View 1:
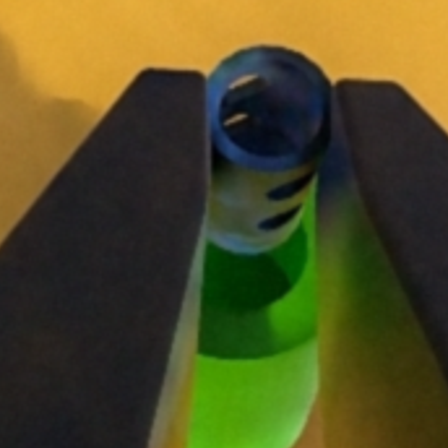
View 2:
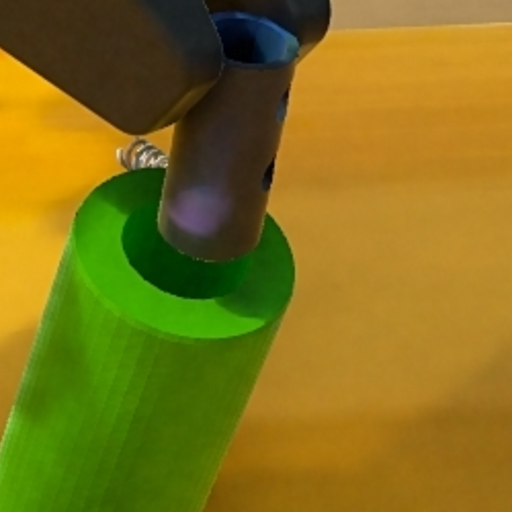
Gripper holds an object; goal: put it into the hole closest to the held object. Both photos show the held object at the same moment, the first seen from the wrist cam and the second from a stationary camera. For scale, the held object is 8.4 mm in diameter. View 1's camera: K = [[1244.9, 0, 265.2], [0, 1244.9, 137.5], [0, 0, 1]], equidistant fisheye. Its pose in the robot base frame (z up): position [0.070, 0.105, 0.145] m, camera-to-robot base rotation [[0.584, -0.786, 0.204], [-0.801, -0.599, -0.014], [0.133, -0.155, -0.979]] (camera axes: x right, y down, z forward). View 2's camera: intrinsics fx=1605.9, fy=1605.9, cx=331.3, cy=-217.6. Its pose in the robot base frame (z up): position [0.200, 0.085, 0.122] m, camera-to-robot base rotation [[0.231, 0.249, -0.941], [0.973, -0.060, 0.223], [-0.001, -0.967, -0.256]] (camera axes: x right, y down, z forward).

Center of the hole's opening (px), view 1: [236, 244]
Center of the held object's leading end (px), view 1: [246, 200]
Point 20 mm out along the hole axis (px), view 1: [255, 105]
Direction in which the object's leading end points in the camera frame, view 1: [-0.09, 0.36, 0.93]
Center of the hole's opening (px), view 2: [186, 247]
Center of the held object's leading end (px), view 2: [208, 230]
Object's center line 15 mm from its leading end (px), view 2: [239, 73]
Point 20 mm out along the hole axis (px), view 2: [255, 62]
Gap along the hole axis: 3.8 mm
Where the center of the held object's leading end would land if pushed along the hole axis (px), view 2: [195, 264]
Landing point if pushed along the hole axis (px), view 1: [242, 224]

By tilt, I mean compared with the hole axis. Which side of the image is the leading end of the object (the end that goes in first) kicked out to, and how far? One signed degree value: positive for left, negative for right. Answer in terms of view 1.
2°

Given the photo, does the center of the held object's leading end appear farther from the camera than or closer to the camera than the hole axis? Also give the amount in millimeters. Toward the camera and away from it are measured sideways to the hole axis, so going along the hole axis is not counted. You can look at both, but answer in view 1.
Farther, 1.8 mm

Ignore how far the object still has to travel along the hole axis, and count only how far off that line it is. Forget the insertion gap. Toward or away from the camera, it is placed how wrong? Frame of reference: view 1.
Too far away from the camera

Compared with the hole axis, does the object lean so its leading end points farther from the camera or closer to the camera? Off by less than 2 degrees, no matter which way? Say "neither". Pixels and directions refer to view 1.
Farther

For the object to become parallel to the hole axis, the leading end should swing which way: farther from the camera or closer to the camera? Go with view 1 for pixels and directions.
Closer
